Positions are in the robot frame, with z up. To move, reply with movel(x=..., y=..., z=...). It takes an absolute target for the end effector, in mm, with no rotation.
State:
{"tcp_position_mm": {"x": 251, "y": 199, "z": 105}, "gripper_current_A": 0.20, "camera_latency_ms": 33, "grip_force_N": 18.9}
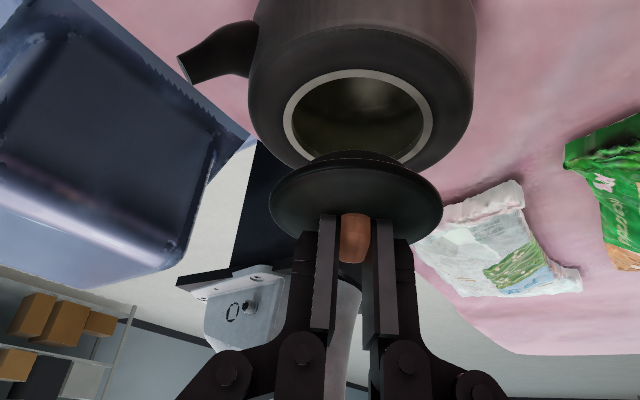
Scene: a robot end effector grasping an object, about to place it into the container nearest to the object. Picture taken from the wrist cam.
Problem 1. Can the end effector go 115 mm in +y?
movel(x=251, y=314, z=105)
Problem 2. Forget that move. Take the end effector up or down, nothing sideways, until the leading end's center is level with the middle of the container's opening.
movel(x=251, y=199, z=80)
